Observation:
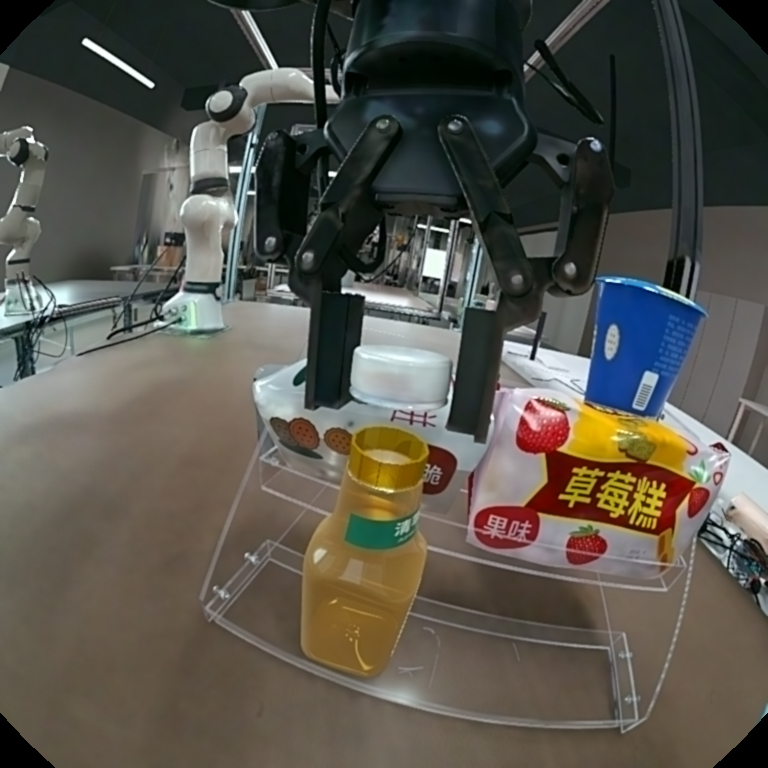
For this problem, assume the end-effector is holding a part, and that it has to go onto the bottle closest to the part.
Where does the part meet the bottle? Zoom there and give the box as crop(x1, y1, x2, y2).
crop(280, 290, 480, 490)
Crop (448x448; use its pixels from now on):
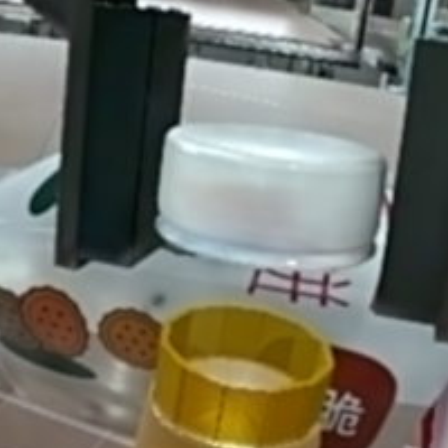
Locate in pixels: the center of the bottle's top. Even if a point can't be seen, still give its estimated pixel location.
[247, 343]
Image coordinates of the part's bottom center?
[266, 236]
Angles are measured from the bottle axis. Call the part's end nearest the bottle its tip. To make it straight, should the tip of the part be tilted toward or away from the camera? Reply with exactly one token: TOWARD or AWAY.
AWAY
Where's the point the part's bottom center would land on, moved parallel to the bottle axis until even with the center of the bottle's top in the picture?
[245, 344]
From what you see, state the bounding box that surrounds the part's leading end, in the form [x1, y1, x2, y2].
[156, 208, 375, 272]
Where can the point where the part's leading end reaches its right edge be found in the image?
[376, 250]
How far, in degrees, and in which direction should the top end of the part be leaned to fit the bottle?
3.4° to the right
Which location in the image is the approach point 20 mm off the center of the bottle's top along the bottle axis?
[266, 244]
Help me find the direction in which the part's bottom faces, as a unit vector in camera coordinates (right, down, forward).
[-0.11, 0.97, 0.23]
